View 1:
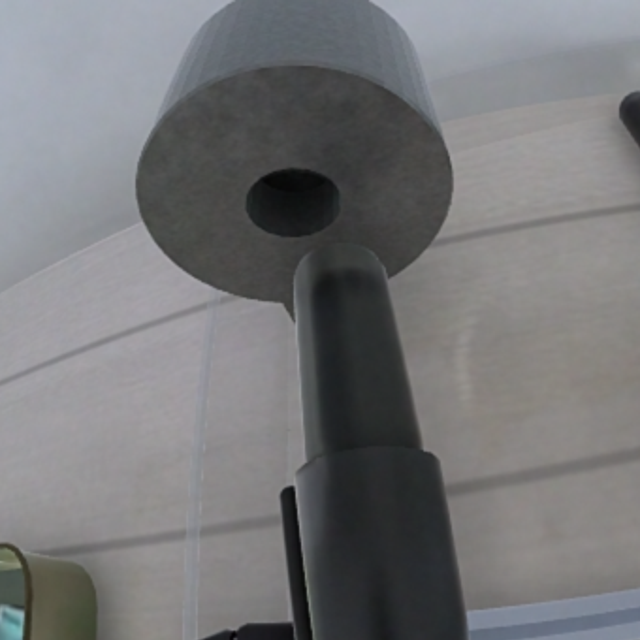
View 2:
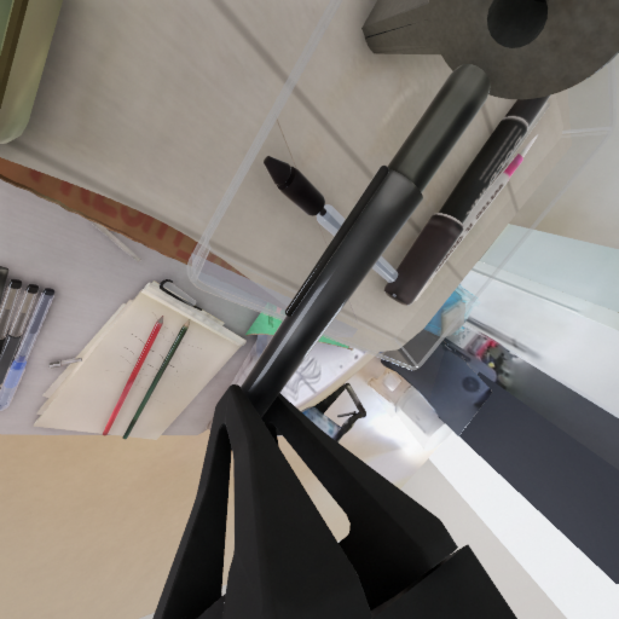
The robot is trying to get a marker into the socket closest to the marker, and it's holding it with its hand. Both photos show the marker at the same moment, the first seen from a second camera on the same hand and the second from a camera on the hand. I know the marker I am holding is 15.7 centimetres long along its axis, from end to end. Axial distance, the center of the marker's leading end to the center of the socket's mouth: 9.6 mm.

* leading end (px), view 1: [337, 263]
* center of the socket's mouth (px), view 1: [293, 204]
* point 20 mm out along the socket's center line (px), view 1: [290, 304]
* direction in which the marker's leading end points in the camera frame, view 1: [-0.14, -0.92, 0.36]
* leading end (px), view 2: [474, 78]
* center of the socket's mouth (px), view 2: [515, 18]
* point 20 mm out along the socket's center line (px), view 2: [461, 98]
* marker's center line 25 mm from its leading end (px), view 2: [415, 163]
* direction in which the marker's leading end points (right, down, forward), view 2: [0.54, -0.79, -0.29]
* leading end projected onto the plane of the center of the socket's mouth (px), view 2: [497, 43]
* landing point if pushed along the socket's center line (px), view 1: [335, 220]
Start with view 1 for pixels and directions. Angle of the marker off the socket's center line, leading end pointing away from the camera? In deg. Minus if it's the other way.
-3
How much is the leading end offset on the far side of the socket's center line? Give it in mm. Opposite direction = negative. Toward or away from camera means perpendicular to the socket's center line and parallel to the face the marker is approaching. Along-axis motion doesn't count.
3.4
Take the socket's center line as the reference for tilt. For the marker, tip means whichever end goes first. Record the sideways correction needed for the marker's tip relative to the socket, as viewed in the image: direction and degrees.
Right, 4°
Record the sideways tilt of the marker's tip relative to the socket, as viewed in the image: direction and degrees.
Left, 4°
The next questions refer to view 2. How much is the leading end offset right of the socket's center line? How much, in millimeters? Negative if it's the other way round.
-0.1
